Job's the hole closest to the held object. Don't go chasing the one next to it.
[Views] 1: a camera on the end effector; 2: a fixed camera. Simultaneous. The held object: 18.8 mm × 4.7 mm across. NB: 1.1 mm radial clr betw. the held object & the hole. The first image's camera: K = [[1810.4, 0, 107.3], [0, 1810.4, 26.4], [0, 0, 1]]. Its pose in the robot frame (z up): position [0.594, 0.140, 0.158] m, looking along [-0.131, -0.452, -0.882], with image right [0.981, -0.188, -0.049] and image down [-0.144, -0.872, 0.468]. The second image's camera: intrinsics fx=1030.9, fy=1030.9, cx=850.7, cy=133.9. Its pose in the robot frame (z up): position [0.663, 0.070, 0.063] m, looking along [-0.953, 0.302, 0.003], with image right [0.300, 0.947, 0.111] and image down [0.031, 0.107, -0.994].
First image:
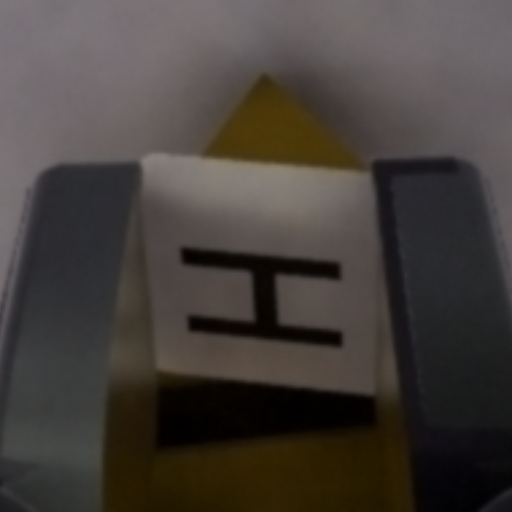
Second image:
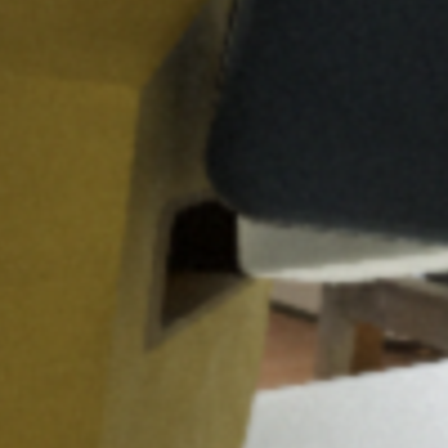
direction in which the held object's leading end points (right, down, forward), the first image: [0.09, 0.77, 0.64]
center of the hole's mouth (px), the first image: [281, 403]

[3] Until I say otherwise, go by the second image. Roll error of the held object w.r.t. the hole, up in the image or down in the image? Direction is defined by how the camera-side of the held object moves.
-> up
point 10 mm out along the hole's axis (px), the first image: [261, 296]
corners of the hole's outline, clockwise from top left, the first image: [145, 390], [417, 358], [426, 418], [142, 450]
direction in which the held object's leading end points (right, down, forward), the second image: [-0.98, 0.10, -0.20]

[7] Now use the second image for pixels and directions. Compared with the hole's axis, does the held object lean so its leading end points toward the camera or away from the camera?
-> away

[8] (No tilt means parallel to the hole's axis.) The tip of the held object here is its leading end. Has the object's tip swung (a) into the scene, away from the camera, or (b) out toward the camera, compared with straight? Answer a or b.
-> a
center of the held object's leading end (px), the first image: [276, 364]
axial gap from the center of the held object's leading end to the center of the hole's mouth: 4 mm

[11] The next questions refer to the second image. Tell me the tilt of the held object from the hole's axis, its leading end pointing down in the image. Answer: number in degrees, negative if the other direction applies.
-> 11.0
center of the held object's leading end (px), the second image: [285, 246]
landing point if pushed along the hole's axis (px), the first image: [284, 407]
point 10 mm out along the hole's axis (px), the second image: [380, 258]
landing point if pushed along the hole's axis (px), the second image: [218, 241]
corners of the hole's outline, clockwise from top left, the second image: [172, 211], [262, 183], [252, 274], [158, 332]

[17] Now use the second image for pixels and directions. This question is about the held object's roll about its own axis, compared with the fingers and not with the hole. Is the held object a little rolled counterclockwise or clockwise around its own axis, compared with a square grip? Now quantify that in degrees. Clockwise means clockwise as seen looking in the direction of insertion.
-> clockwise, 9.7 degrees
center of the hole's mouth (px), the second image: [218, 247]
